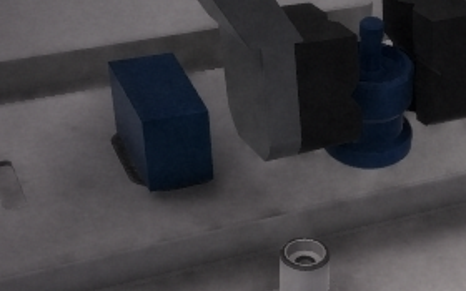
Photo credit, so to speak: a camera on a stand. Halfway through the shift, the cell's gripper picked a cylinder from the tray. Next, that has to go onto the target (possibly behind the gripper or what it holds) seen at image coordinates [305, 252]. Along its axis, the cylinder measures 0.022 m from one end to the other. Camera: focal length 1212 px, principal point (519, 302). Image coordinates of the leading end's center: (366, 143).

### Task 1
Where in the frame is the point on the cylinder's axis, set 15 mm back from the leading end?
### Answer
(371, 63)

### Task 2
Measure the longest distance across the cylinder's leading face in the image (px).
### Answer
90

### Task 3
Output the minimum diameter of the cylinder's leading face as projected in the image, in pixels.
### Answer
53

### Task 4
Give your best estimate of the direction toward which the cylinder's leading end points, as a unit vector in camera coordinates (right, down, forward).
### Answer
[-0.13, 0.73, 0.67]

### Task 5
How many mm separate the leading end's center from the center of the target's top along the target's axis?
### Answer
20.8 mm

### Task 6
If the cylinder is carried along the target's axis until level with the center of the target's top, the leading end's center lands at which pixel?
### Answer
(360, 242)

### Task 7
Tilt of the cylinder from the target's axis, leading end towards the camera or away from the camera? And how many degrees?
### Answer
0°

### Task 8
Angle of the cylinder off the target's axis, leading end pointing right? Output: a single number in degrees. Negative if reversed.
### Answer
0

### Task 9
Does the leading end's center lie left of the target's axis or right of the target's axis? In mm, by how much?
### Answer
9.3 mm right

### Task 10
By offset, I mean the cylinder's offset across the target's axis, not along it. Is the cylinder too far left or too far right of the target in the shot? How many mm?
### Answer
Right, 9.3 mm

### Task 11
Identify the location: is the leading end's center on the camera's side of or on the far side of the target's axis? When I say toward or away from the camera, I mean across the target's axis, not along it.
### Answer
Far side

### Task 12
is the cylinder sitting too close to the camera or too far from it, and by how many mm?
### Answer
too far from the camera, 3.1 mm
